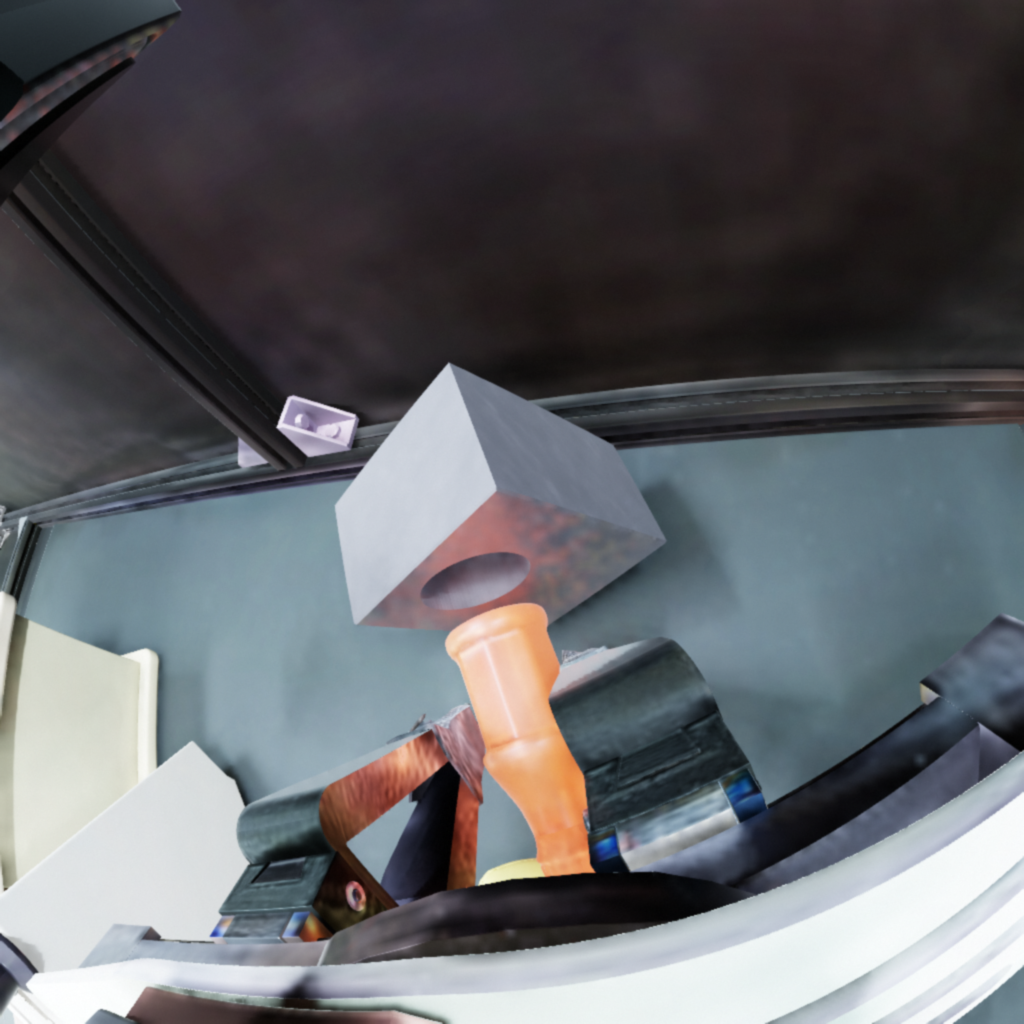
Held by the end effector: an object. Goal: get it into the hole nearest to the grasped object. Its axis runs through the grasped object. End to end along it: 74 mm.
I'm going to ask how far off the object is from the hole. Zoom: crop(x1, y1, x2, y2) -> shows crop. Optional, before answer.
crop(250, 370, 830, 950)
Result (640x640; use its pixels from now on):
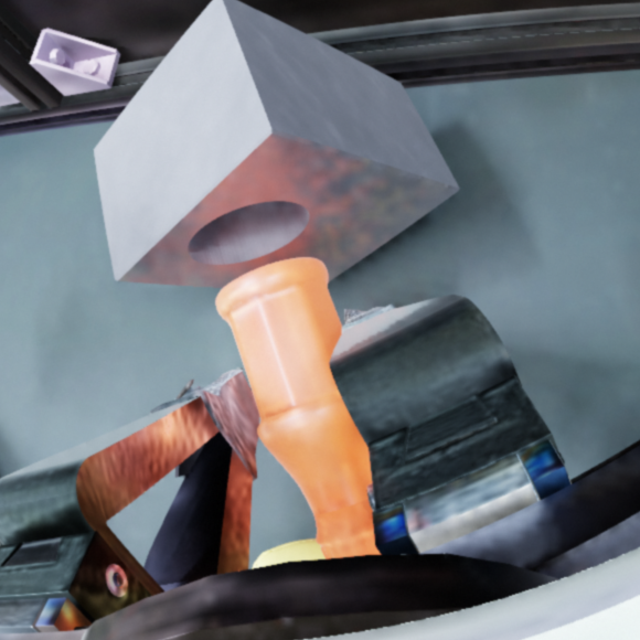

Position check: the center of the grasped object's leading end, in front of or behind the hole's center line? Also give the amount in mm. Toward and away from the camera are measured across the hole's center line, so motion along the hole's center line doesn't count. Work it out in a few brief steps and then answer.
Leading end at (268, 280), hole at (249, 235)
Gap along the axis ≈ 9.1 mm
Pushed straight in, it lands at (258, 250)
Its miss has a component of 17.2 px away from the viewer
Scale that way ≈ 1.61 px/mm
Offset = 17.2 / 1.61 = 10.7 mm
So: 10.7 mm behind

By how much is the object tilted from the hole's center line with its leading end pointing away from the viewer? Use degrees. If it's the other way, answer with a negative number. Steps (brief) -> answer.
If it were straight, the object would be seen about 69° from end-on
It's seen about 73° from end-on
Its back end leans 73 - 69 = 4° away from the viewer, so its leading end points toward the viewer
So: -4

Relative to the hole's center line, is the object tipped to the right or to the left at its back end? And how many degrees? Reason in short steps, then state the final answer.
Leading end at (268, 280)
50 mm back along its center line: (336, 463)
If it were straight, that would be at (332, 464)
The difference has a component of 4.0 px to the right
At about 4.23 px/mm, that's 4.0 / 4.23 = 0.9 mm
Its back end leans asin(0.9 / 50) = 1° that way, so its leading end points to the left
So: 1° right

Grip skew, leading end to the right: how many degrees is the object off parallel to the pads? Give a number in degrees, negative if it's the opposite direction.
0

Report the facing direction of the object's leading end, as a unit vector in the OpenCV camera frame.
[-0.33, -0.82, 0.47]
